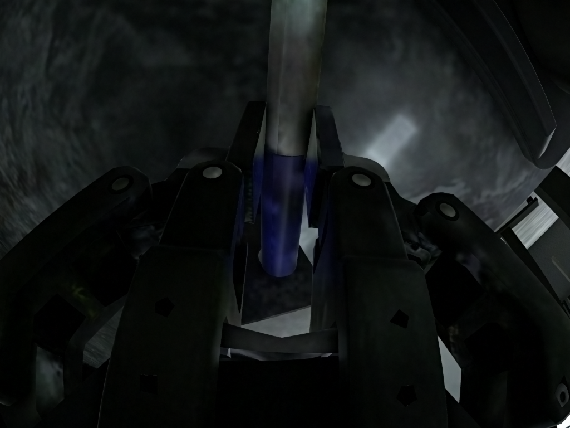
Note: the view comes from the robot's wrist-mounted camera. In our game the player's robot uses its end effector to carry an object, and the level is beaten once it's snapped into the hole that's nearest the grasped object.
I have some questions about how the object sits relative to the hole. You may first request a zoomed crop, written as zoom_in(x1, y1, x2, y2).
zoom_in(170, 130, 390, 350)
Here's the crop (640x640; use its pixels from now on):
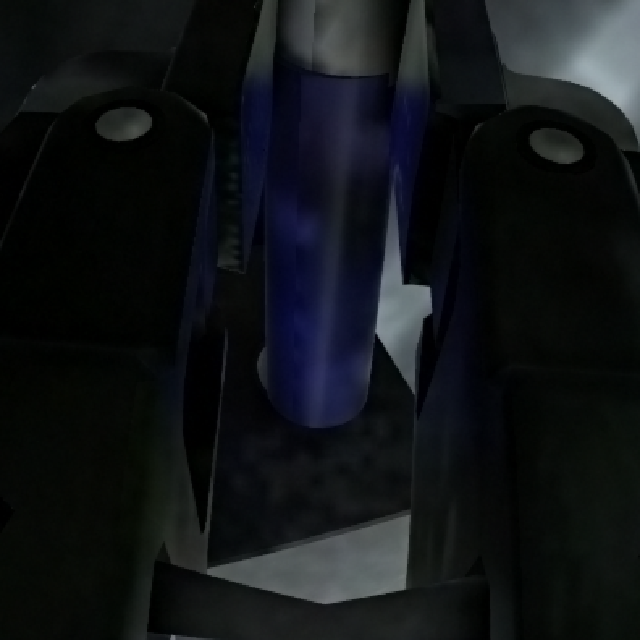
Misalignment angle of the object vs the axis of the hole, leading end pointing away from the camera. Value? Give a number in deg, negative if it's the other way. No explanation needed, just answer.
3
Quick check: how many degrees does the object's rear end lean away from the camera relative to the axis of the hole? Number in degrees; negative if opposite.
-3
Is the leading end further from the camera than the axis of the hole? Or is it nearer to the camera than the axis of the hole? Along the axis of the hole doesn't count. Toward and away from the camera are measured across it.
nearer
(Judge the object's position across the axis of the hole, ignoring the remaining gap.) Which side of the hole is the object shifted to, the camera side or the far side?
The camera side, 10.9 mm.
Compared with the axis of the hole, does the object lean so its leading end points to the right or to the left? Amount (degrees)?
9° right
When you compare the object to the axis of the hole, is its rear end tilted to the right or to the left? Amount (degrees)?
9° left
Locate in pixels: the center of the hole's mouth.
[312, 371]
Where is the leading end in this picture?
[317, 389]
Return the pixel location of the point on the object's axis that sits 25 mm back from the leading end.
[319, 281]
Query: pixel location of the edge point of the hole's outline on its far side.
[322, 334]
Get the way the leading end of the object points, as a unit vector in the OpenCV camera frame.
[-0.03, 0.78, 0.62]
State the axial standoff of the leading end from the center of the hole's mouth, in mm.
7.3
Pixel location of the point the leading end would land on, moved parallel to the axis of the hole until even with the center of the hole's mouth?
[310, 415]
